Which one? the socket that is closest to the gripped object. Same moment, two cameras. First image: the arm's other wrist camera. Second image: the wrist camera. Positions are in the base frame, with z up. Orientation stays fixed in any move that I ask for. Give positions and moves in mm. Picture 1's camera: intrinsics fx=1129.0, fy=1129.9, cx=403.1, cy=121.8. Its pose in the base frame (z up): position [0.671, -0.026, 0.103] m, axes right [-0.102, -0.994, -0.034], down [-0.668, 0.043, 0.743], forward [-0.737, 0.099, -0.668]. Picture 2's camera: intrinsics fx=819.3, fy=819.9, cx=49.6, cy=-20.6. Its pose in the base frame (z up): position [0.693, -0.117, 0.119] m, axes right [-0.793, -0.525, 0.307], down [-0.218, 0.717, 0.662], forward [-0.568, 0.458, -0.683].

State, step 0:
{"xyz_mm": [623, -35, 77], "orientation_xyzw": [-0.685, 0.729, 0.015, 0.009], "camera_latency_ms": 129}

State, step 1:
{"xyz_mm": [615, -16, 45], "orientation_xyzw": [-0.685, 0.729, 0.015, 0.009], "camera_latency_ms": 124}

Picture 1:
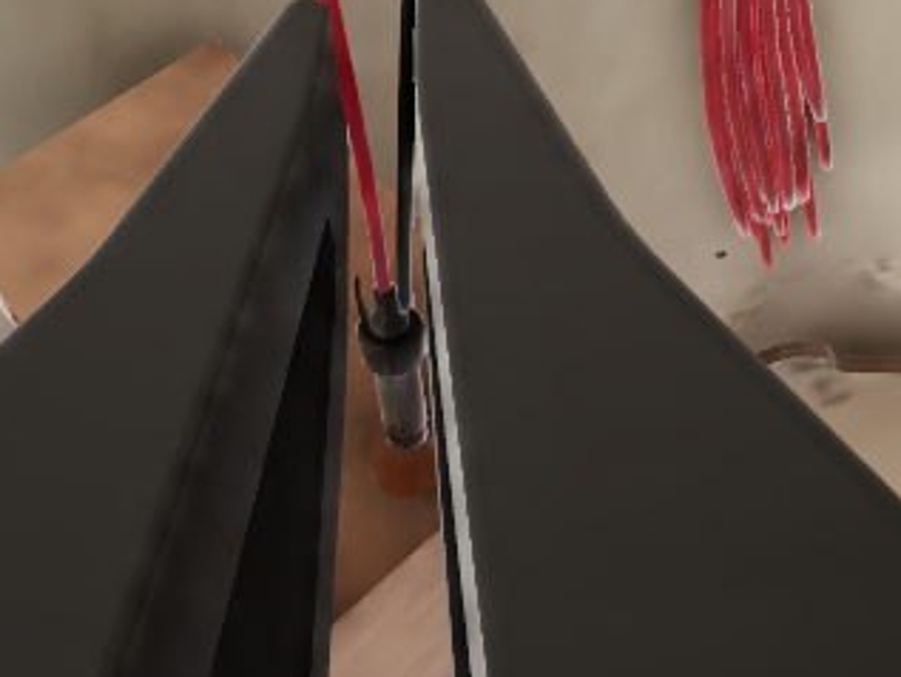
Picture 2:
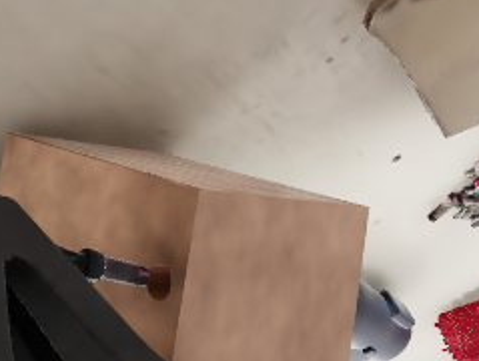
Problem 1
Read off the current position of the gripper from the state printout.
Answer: [615, -16, 45]

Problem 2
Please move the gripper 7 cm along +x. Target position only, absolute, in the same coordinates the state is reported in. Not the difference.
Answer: [685, -16, 45]

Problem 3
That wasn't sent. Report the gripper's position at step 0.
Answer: [623, -35, 77]
